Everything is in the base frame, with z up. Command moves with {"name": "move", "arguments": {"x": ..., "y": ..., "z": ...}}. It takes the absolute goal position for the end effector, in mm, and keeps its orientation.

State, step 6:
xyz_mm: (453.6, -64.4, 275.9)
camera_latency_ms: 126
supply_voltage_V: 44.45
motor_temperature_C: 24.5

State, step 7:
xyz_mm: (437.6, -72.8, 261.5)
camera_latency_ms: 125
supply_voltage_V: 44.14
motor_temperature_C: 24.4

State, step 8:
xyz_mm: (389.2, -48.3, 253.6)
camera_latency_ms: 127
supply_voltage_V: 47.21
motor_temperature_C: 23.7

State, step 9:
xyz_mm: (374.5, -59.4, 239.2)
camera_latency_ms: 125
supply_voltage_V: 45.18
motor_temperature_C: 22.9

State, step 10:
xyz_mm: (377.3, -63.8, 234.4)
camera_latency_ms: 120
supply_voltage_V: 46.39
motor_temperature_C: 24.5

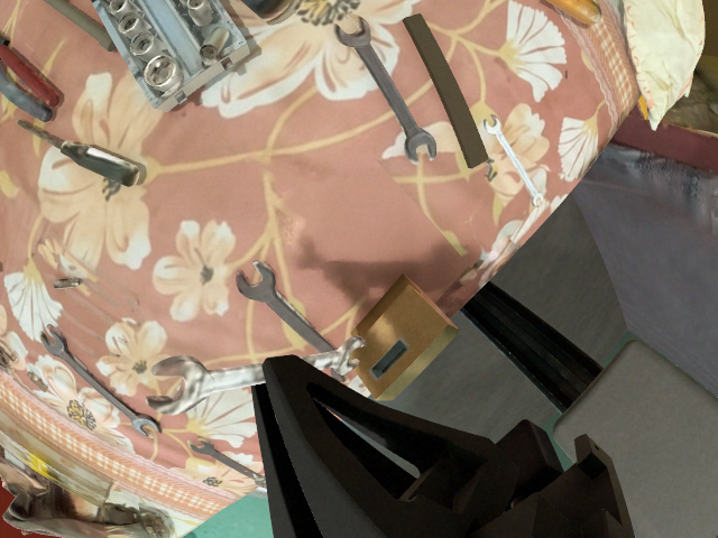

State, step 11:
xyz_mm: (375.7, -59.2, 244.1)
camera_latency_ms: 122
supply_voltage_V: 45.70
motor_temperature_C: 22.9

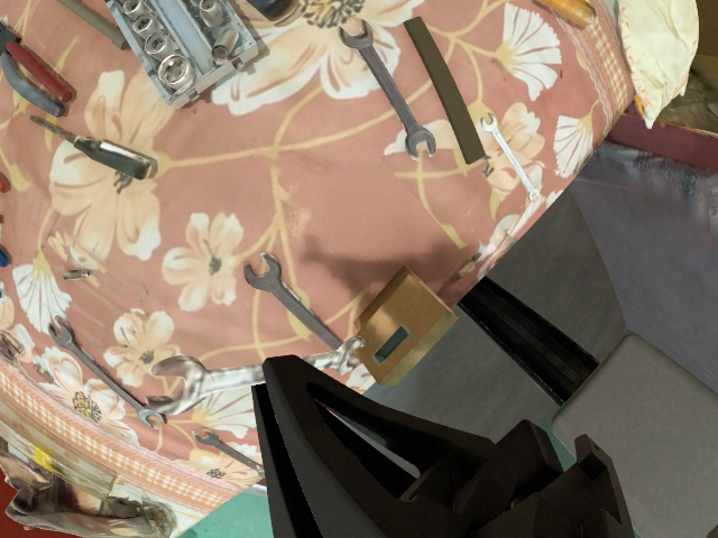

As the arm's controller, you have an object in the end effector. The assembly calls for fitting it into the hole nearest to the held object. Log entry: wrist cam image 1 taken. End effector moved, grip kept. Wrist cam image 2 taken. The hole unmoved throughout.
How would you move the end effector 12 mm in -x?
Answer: {"name": "move", "arguments": {"x": 363.7, "y": -59.2, "z": 244.1}}

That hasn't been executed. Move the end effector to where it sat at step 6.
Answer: {"name": "move", "arguments": {"x": 453.6, "y": -64.4, "z": 275.9}}
